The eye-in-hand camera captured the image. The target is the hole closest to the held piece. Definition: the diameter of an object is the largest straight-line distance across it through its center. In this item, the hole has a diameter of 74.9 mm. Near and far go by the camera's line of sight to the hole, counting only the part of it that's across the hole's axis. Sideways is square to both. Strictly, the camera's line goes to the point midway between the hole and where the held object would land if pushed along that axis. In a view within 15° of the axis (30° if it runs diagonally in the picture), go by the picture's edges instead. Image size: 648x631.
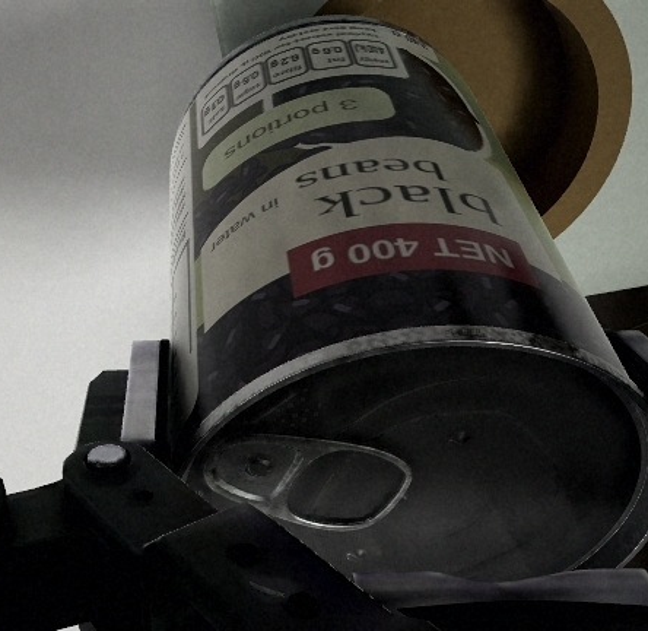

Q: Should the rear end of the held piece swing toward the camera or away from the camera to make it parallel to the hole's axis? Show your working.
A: If it were straight, the held piece would be seen about 23° from end-on
It's seen about 32° from end-on
Its rear end leans 32 - 23 = 9° away from the camera, so its leading end points toward the camera
=> toward
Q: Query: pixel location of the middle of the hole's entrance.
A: (443, 131)
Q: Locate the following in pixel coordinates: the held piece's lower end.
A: (321, 159)
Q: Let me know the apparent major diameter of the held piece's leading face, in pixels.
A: 305 px
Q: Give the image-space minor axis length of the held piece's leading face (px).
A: 255 px
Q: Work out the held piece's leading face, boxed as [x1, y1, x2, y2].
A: [173, 14, 473, 276]
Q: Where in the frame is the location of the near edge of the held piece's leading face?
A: (260, 32)
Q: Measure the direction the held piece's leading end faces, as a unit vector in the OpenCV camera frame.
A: [0.00, -0.65, 0.76]
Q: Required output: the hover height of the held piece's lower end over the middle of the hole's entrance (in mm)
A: 15.9 mm
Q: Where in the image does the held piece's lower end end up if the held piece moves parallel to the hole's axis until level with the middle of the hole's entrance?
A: (315, 135)
